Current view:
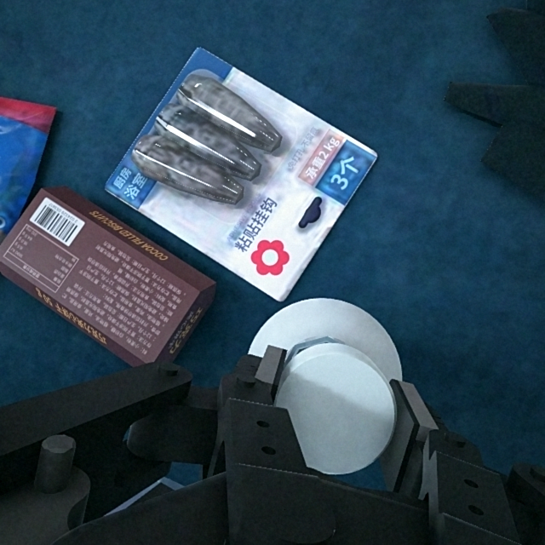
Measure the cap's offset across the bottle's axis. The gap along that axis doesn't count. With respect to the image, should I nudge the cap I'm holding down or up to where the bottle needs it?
up
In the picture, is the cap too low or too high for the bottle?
It's too low in the picture.
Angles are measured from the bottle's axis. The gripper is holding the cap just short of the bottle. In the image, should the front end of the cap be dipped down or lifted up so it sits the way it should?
down
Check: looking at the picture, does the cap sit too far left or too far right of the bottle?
Too far right
